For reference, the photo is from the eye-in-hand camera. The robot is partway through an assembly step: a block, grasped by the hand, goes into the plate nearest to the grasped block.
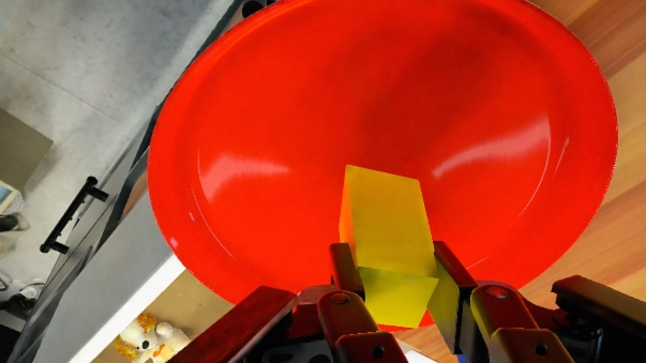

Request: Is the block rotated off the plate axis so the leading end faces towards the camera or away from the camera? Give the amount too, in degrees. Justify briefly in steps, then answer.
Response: Leading end at [376, 204]
30 mm back along its center line: [386, 274]
If it were straight, that would be at [386, 265]
The difference has a component of 10.7 px away from the camera
At about 1.89 px/mm, that's 10.7 / 1.89 = 5.7 mm
Its back end leans asin(5.7 / 30) = 11° that way, so its leading end points towards the camera
=> towards, 11°
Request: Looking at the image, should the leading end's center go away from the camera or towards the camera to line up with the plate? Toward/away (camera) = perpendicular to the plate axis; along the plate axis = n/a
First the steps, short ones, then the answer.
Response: Leading end at [376, 204], plate at [375, 209]
Gap along the axis ≈ 8.0 mm
Pushed straight in, it lands at [374, 191]
Its miss has a component of 18.2 px towards the camera
Scale that way ≈ 1.83 px/mm
Offset = 18.2 / 1.83 = 9.9 mm
=> away
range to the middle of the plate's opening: 20.0 cm
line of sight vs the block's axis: 54°
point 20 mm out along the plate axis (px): [381, 245]
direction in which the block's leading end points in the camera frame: [-0.03, -0.79, 0.62]
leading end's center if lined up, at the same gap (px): [378, 222]
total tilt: 11°
